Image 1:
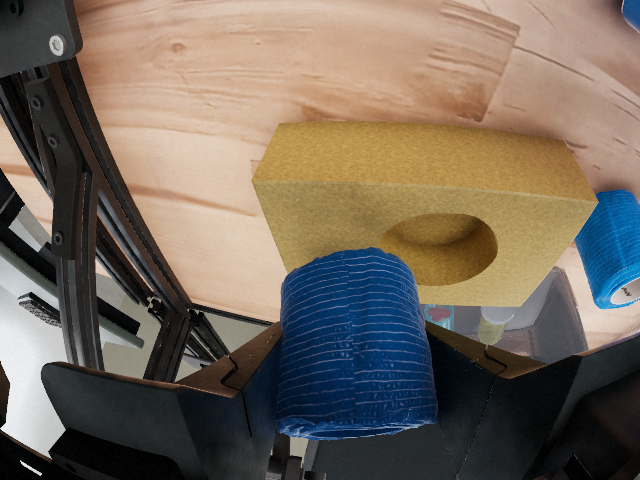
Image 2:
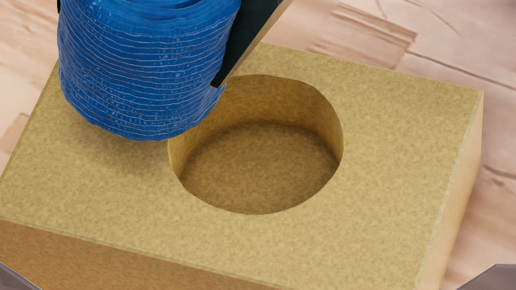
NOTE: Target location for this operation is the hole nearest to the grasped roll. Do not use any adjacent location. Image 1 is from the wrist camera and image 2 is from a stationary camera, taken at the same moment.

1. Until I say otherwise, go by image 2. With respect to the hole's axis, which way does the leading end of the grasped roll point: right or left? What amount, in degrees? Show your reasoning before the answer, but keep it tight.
Leading end at (141, 76)
30 mm back along its center line: (150, 12)
If it were straight, that would be at (130, 10)
The difference has a component of 19.5 px right
At about 3.59 px/mm, that's 19.5 / 3.59 = 5.4 mm
Its rear end leans asin(5.4 / 30) = 10° that way, so its leading end points left
Final answer: left, 10°
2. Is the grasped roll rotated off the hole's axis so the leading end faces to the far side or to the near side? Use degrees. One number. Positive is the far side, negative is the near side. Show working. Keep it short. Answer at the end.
If it were straight, the grasped roll would be seen about 39° from end-on
It's seen about 37° from end-on
Its rear end leans 39 - 37 = 2° to the near side, so its leading end points to the far side
Final answer: 2
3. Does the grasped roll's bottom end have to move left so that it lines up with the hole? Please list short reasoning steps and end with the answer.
Leading end at (141, 76), hole at (255, 141)
Gap along the axis ≈ 16.8 mm
Pushed straight in, it lands at (147, 111)
Its miss has a component of 103.6 px left
Scale that way ≈ 3.39 px/mm
Offset = 103.6 / 3.39 = 30.6 mm
Final answer: no
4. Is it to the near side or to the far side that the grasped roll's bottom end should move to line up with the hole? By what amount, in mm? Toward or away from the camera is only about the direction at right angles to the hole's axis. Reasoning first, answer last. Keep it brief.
Image 2: leading end at (141, 76), hole at (255, 141)
Image 1: leading end at (347, 283), hole at (436, 254)
Let g be the gap along the axis, d the offset away from image 2's camera, and s the offset to the right in image 2
s ≈ -30.5 mm
In image 2 it looks 22.2 mm out along the axis: 0.59 g + 0.8 d + 0.03 s = 22.2
In image 1 it looks 8.5 mm out along the axis: 0.82 g - 0.56 d - 0.13 s = 8.5
Solving: g = 16.8 mm, d = 16.5 mm
Final answer: near side, 16.5 mm
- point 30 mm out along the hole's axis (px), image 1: (439, 323)
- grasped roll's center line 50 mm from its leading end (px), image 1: (356, 420)
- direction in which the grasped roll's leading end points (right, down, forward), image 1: [-0.01, -0.76, 0.65]
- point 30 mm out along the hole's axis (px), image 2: (249, 78)
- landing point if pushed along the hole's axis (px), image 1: (352, 247)
